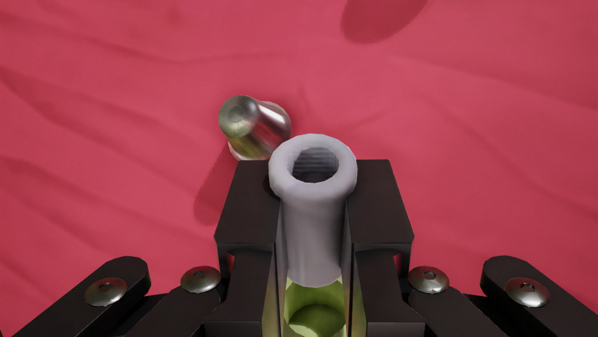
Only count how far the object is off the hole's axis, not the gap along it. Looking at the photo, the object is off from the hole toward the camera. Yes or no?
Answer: No
